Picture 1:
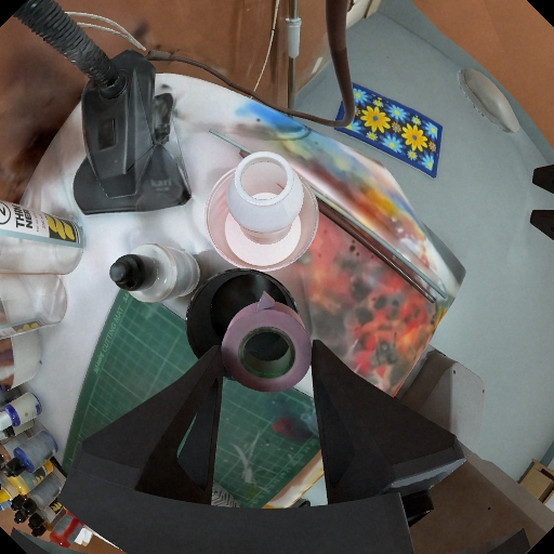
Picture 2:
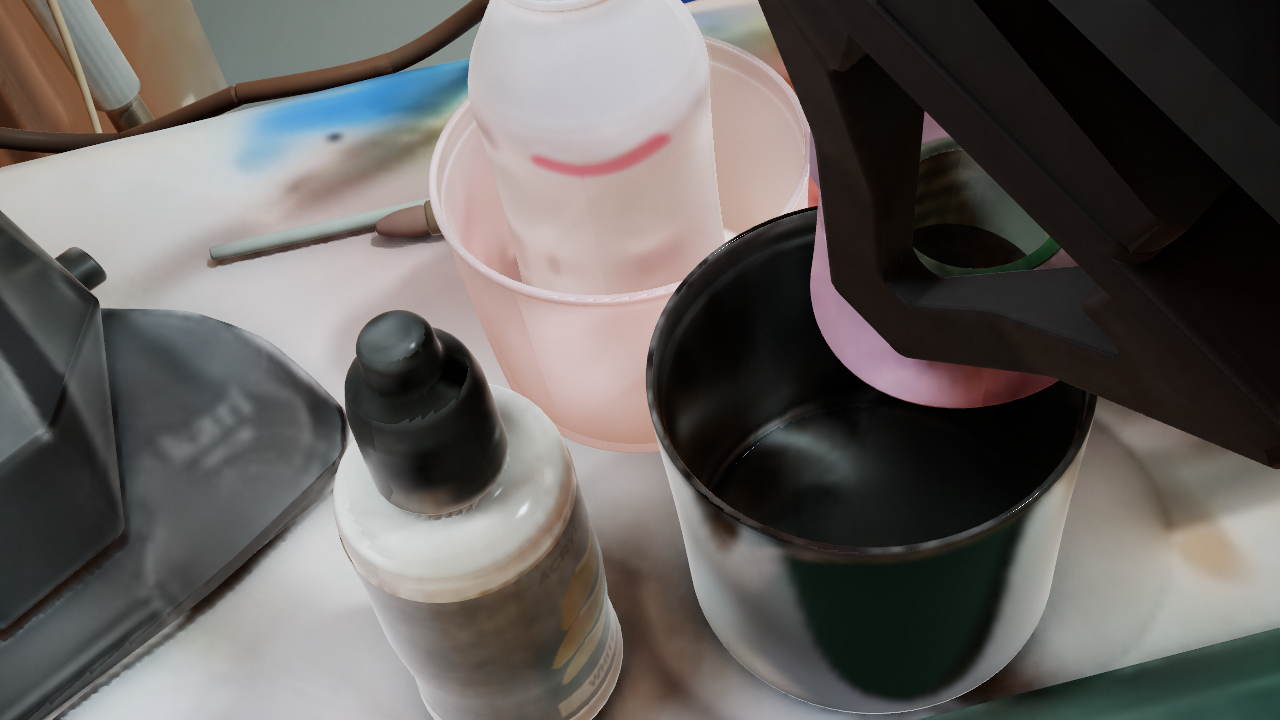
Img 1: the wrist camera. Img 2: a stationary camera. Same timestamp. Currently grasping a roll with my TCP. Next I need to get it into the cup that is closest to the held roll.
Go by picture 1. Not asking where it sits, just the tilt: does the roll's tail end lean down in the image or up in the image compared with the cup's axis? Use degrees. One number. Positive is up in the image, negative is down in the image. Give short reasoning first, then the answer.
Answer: Leading end at (266, 340)
10 mm back along its center line: (266, 347)
If it were straight, that would be at (266, 345)
The difference has a component of 1.5 px down in the image
At about 1.97 px/mm, that's 1.5 / 1.97 = 0.8 mm
Its tail end leans asin(0.8 / 10) = 5° that way, so its leading end points up in the image
Final answer: -5
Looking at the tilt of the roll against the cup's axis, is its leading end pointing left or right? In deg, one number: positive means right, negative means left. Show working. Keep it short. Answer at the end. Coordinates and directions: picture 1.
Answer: Leading end at (266, 340)
10 mm back along its center line: (266, 347)
If it were straight, that would be at (266, 345)
The difference has a component of 0.1 px left
At about 2.08 px/mm, that's 0.1 / 2.08 = 0.0 mm
Its tail end leans asin(0.0 / 10) = 0° that way
Final answer: 0
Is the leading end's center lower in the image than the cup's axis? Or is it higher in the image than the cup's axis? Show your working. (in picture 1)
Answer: Leading end at (266, 340), cup at (241, 327)
Gap along the axis ≈ 7.5 mm
Pushed straight in, it lands at (266, 336)
Its miss has a component of 9.1 px down in the image
Scale that way ≈ 1.77 px/mm
Offset = 9.1 / 1.77 = 5.1 mm
Final answer: Lower
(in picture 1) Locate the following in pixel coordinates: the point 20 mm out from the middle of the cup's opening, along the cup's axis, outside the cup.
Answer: (237, 336)
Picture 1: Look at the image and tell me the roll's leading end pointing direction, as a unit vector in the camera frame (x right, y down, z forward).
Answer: [-0.03, -0.09, 1.00]
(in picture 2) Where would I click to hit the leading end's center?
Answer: (956, 289)
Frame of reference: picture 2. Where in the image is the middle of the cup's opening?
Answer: (867, 360)
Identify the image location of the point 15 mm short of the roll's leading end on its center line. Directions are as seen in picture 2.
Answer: (967, 221)
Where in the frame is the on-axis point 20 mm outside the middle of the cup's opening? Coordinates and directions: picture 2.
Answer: (866, 269)
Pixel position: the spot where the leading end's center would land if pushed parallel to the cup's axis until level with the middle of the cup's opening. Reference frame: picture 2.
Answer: (953, 322)
